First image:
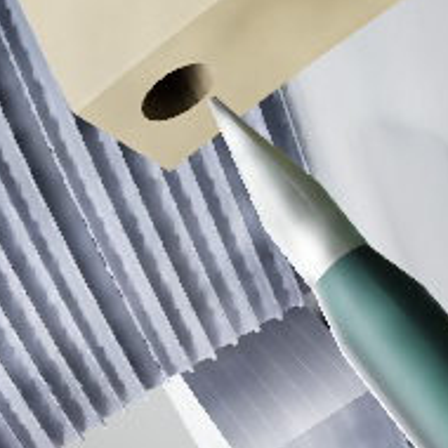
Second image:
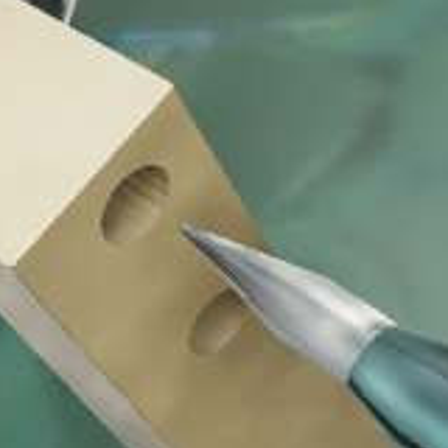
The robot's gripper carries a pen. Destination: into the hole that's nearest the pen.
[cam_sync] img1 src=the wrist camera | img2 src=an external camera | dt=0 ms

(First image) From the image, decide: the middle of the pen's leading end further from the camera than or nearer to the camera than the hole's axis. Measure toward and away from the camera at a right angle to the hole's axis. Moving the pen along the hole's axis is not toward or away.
Nearer

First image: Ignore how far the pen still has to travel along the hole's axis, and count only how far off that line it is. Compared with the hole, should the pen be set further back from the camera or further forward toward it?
Further back

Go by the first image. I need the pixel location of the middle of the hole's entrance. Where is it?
[178, 92]

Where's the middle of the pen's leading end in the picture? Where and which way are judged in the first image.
[212, 99]

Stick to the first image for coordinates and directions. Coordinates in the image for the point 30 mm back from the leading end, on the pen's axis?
[393, 331]

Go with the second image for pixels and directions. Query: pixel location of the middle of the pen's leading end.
[184, 228]

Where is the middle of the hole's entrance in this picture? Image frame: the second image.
[135, 205]

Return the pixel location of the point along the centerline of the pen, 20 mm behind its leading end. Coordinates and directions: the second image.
[352, 342]

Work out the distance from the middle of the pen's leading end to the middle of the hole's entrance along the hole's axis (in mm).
3.9 mm

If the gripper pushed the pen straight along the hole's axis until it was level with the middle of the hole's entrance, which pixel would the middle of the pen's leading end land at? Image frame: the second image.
[155, 209]

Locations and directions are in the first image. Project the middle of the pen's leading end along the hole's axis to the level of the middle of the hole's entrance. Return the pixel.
[195, 71]

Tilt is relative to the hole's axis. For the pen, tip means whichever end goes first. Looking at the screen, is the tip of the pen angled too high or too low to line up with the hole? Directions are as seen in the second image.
Too high

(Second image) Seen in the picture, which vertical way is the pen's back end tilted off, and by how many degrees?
Down, 2°

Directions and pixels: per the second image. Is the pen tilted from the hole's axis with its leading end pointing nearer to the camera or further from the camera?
Nearer

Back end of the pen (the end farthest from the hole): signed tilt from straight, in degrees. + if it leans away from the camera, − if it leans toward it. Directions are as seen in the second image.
5°
